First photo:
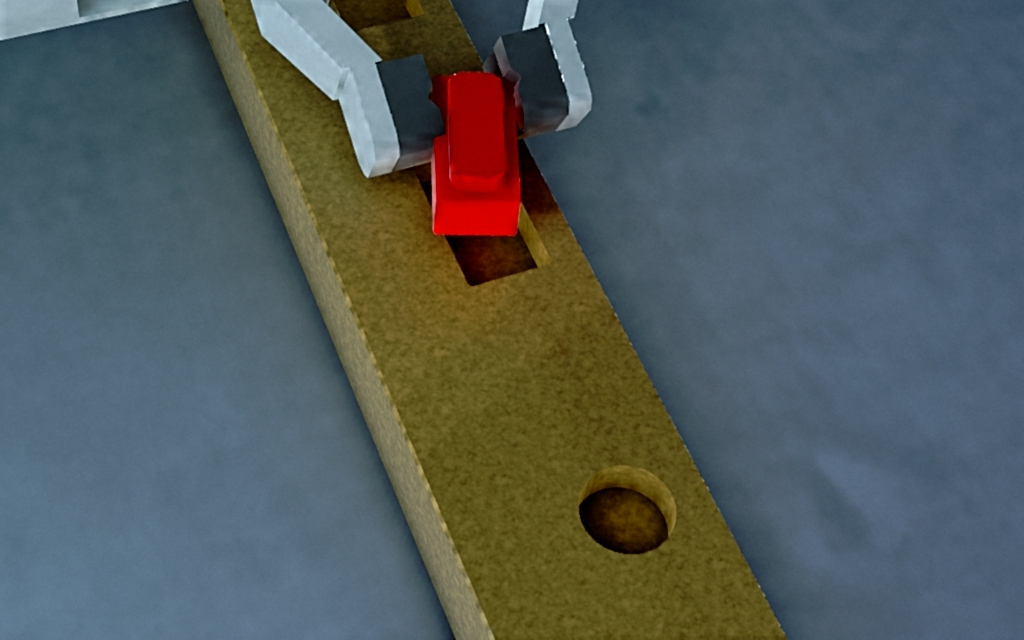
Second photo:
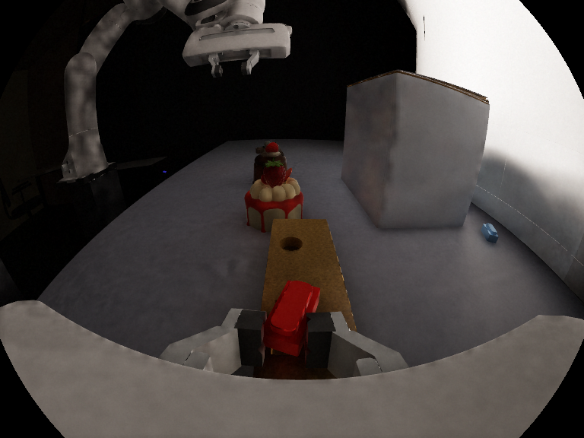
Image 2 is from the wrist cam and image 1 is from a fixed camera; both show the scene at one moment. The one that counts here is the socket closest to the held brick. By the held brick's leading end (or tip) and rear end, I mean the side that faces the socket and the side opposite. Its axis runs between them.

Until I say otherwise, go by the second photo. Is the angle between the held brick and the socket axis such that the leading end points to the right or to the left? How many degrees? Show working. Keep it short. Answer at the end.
Leading end at [292, 322]
10 mm back along its center line: [292, 309]
If it were straight, that would be at [292, 308]
The difference has a component of 0.0 px to the left
At about 2.43 px/mm, that's 0.0 / 2.43 = 0.0 mm
Its rear end leans asin(0.0 / 10) = 0° that way
Answer: 0°
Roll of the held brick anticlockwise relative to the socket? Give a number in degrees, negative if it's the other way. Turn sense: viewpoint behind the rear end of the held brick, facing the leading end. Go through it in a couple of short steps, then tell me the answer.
Across its leading end, its midline runs from [275, 317] to [309, 327]
Matched to the socket, that would run from [274, 322] to [310, 322]
So it's rolled about 20° clockwise
Answer: -20
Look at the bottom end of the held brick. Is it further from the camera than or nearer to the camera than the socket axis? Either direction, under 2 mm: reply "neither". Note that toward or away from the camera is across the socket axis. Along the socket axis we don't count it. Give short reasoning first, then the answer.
The second photo: leading end at [292, 322], socket at [290, 325]
The first photo: leading end at [472, 170], socket at [479, 210]
Let g be the gap along the axis, d the offset away from the second photo's camera, and s the offset to the right in the second photo
s ≈ 0.7 mm
In the second photo it looks 1.3 mm out along the axis: 0.56 g + 0.83 d = 1.3
In the first photo it looks 7.6 mm out along the axis: 0.61 g - 0.71 d - 0.35 s = 7.6
Solving: g = 8.2 mm, d = -4.0 mm
Answer: Nearer
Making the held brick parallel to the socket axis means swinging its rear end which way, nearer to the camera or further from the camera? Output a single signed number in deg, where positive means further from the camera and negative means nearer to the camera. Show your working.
If it were straight, the held brick would be seen about 35° from end-on
It's seen about 34° from end-on
Its rear end leans 35 - 34 = 1° nearer to the camera, so its leading end points further from the camera
Answer: 1
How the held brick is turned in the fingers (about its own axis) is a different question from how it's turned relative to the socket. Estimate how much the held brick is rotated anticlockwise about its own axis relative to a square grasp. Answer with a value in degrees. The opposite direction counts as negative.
-19
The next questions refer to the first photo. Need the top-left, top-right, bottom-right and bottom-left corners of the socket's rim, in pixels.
[409, 160], [489, 139], [552, 262], [469, 287]
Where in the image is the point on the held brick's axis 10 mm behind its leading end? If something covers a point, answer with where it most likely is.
[475, 137]
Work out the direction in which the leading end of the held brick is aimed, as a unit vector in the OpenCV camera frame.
[-0.08, 0.56, 0.82]
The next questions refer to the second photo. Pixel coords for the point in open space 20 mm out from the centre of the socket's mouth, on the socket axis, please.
[291, 299]
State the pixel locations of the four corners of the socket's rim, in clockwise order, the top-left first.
[274, 299], [307, 300], [311, 354], [270, 354]
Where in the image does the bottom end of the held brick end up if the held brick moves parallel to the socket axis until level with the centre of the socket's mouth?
[292, 331]
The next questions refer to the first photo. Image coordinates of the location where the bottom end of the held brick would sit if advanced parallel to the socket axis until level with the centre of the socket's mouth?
[469, 196]
